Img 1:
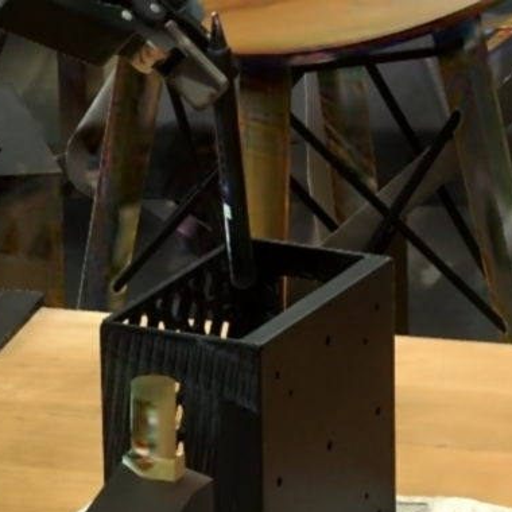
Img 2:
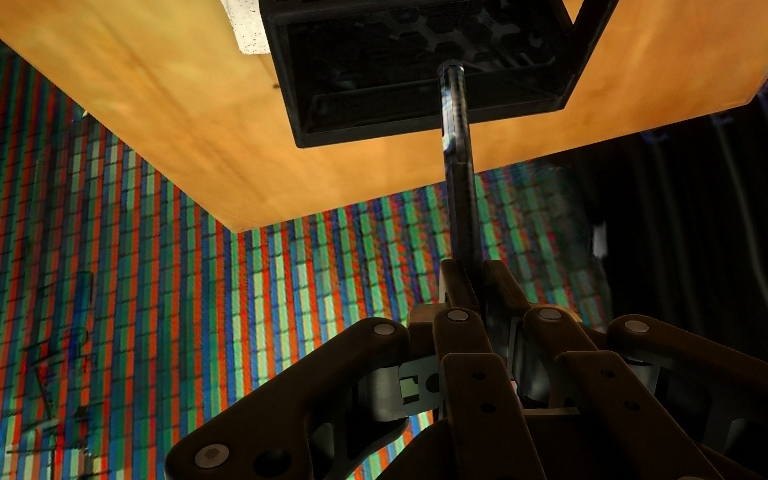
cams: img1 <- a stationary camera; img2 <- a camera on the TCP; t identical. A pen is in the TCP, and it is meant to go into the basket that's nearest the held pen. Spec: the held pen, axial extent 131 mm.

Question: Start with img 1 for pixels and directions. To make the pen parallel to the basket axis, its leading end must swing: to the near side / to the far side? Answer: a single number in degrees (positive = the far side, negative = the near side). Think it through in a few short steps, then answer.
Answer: If it were straight, the pen would be seen about 71° from end-on
It's seen about 63° from end-on
Its rear end leans 71 - 63 = 8° to the near side, so its leading end points to the far side
Answer: -8

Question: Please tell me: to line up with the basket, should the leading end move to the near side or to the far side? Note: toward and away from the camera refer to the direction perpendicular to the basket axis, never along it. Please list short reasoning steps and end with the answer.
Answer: Img 1: leading end at (243, 283), basket at (241, 288)
Img 2: leading end at (450, 66), basket at (441, 66)
Let g be the gap along the axis, d the offset away from img 1's camera, and s the offset to the right in img 1
s ≈ 1.2 mm
In img 1 it looks 2.0 mm out along the axis: 0.95 g + 0.32 d = 2.0
In img 2 it looks 3.1 mm across the axis (right is positive): 0.98 d + 0.18 s = 3.1
Solving: g = 1.1 mm, d = 2.9 mm
Answer: near side

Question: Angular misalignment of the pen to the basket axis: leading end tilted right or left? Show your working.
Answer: Leading end at (243, 283)
50 mm back along its center line: (233, 182)
If it were straight, that would be at (241, 176)
The difference has a component of 8.6 px left
At about 2.28 px/mm, that's 8.6 / 2.28 = 3.8 mm
Its rear end leans asin(3.8 / 50) = 4° that way, so its leading end points right
Answer: right
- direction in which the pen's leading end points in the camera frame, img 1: [0.09, 0.87, 0.48]
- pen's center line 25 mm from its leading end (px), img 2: (454, 116)
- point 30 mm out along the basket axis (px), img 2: (459, 125)
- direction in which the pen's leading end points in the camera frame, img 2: [-0.02, -0.91, 0.41]
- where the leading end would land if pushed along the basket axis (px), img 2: (449, 64)
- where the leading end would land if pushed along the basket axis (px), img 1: (243, 286)

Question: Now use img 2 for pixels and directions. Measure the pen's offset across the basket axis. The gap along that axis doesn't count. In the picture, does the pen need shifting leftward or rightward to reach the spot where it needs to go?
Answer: It needs shifting leftward.

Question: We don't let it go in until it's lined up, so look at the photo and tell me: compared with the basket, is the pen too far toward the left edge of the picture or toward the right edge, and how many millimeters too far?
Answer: Toward the right edge, 3.1 mm
